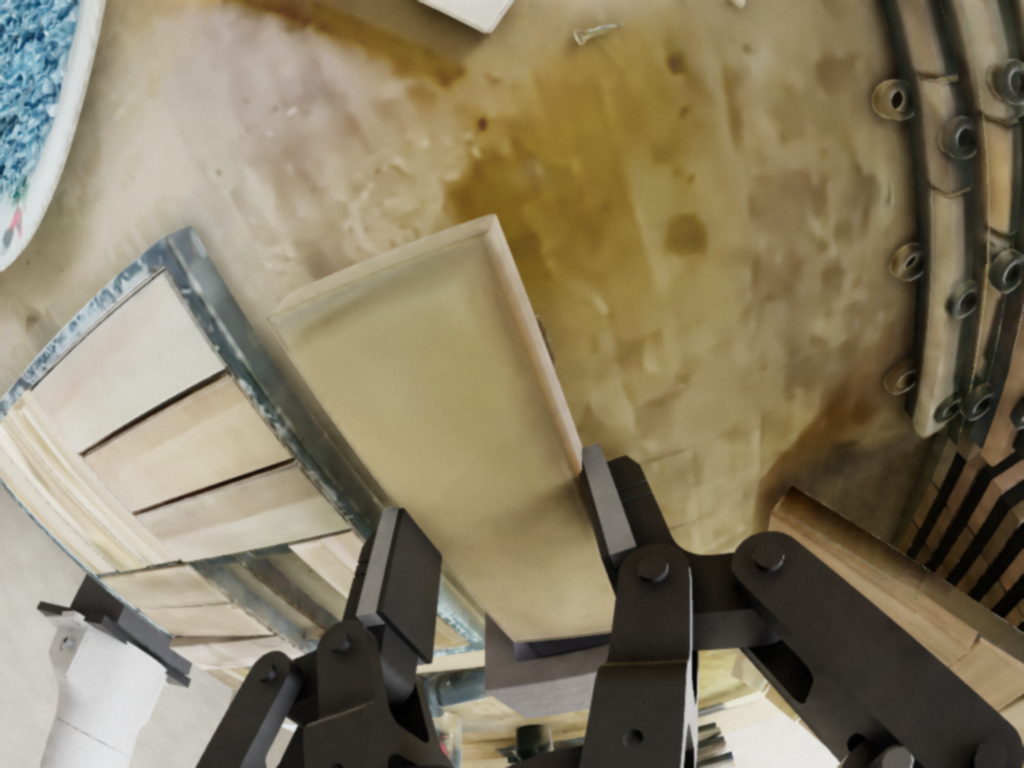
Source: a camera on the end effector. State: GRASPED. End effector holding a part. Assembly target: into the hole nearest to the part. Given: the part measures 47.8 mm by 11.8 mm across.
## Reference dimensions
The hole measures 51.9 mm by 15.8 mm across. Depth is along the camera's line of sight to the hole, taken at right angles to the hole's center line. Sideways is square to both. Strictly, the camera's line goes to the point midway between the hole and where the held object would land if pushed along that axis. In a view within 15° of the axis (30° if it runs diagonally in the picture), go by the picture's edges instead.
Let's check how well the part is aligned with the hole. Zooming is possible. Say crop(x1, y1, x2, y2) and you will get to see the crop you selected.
crop(210, 140, 820, 750)
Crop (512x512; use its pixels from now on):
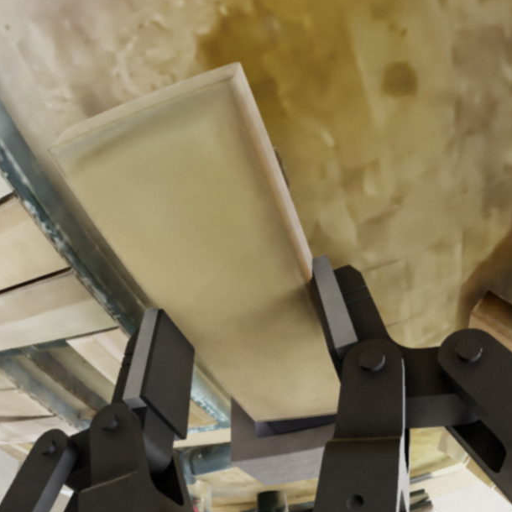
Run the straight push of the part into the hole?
No. Turn the part 6° counterclockwise, as seen from its back end. Move the part 2.5 mm closer to the camera. Then slide it straight in.
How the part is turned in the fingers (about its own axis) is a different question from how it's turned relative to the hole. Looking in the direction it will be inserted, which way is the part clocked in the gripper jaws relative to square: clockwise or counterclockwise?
Clockwise
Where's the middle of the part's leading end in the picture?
[305, 406]
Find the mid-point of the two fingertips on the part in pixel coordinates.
[244, 315]
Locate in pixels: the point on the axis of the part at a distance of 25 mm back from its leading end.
[290, 382]
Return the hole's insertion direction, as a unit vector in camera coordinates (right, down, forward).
[0.35, 0.77, 0.54]
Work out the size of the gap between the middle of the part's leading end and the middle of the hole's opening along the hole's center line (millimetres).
3.1
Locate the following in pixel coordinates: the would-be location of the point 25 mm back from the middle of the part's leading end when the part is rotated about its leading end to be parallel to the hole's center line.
[289, 382]
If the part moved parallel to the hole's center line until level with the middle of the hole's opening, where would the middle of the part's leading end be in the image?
[306, 408]
